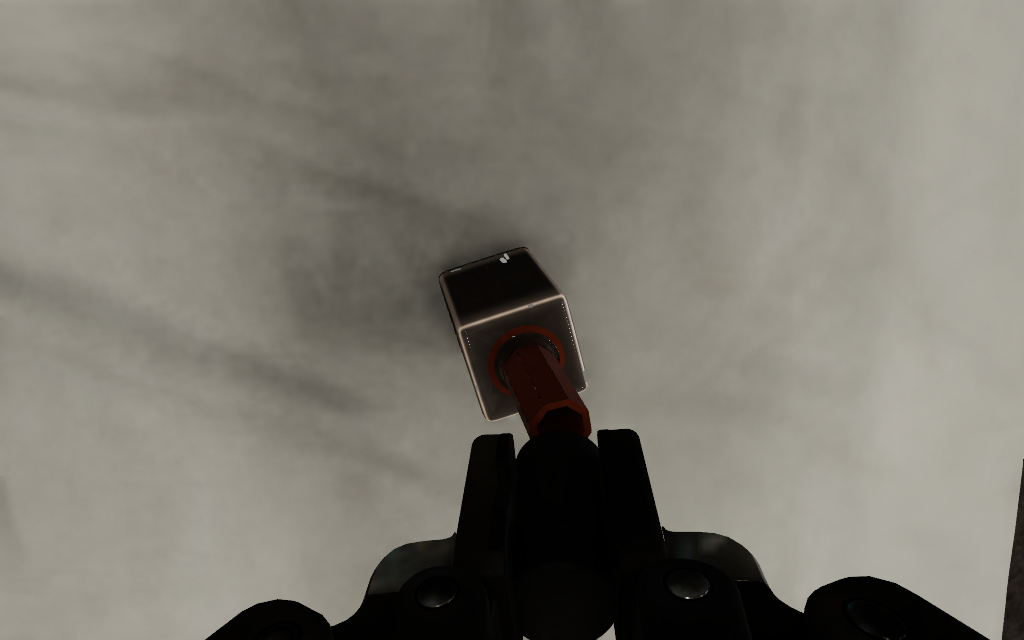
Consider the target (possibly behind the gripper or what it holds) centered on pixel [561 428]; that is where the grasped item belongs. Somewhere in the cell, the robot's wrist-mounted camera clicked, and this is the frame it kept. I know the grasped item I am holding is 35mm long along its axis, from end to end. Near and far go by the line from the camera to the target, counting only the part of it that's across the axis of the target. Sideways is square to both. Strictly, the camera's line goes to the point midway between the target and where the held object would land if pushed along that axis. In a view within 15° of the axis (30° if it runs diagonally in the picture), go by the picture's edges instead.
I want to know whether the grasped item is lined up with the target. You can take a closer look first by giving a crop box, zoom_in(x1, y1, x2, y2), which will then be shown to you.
zoom_in(420, 320, 730, 630)
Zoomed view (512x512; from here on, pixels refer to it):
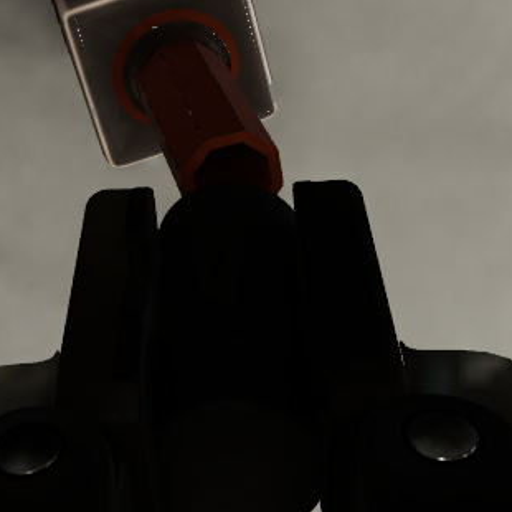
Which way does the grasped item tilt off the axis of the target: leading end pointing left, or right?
right
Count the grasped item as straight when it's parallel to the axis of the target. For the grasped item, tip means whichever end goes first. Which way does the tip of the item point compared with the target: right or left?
Right
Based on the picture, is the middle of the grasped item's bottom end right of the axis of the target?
no
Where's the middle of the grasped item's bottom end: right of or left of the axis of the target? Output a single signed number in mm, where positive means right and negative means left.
-3.5
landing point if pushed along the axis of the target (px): (217, 214)
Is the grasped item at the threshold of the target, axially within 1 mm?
no
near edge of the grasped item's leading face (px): (202, 185)
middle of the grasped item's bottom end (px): (231, 243)
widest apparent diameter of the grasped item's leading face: 149 px
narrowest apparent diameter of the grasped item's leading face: 123 px
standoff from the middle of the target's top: 6.6 mm
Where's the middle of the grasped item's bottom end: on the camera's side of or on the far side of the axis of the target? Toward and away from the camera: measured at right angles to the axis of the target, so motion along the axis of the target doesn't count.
far side
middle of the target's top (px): (233, 179)
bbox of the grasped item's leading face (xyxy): [157, 180, 305, 304]
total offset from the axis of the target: 4.9 mm
